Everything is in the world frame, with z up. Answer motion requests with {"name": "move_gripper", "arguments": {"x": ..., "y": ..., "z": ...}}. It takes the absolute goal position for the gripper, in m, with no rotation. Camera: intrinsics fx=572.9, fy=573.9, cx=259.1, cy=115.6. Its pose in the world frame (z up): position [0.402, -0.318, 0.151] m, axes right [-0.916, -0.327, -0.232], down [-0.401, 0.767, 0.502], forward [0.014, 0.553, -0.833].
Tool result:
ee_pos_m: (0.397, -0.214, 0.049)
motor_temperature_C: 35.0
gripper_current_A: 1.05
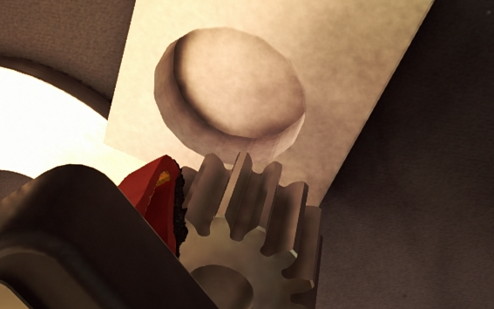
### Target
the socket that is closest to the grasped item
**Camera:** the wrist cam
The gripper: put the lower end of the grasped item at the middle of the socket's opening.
{"name": "move_gripper", "arguments": {"x": 0.414, "y": -0.232, "z": 0.027}}
